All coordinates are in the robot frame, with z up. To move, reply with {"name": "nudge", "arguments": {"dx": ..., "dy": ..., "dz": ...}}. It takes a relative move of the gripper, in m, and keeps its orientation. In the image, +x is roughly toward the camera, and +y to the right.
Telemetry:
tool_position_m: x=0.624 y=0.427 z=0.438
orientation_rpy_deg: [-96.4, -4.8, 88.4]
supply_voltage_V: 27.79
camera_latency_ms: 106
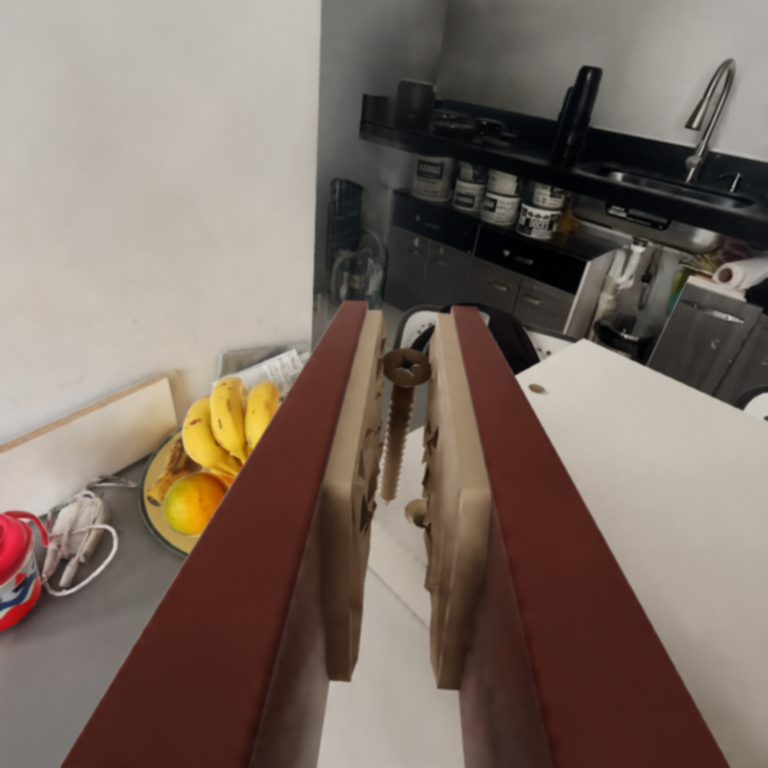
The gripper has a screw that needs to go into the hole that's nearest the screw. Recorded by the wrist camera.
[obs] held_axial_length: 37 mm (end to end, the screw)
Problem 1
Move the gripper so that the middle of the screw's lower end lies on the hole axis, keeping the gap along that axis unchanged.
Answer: {"name": "nudge", "arguments": {"dx": -0.002, "dy": 0.008, "dz": 0.000}}
